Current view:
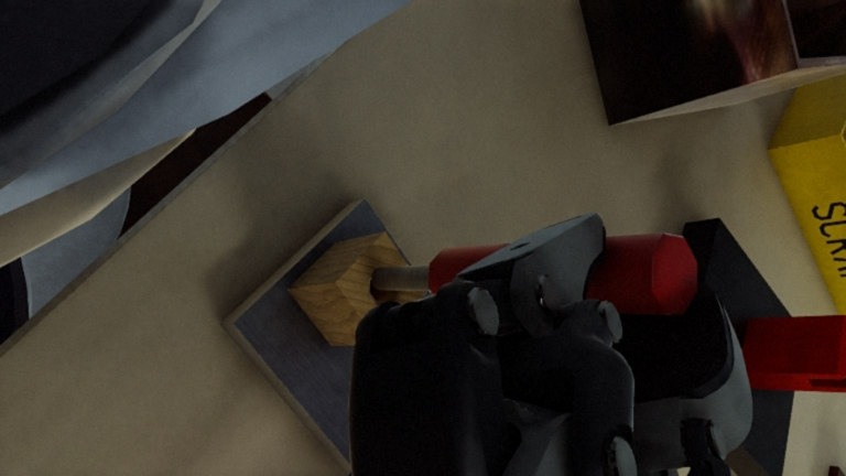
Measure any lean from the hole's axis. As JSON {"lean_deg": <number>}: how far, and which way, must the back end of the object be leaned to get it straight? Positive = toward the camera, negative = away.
{"lean_deg": -4}

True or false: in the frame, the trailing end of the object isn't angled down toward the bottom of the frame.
False

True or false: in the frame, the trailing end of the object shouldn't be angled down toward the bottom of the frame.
True

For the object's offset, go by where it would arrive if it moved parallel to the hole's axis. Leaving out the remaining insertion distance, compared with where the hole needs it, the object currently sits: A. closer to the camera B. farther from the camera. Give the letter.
A

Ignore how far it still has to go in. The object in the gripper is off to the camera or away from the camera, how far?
To the camera, 2 mm.

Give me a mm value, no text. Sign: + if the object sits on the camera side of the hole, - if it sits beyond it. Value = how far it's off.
2

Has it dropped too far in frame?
No
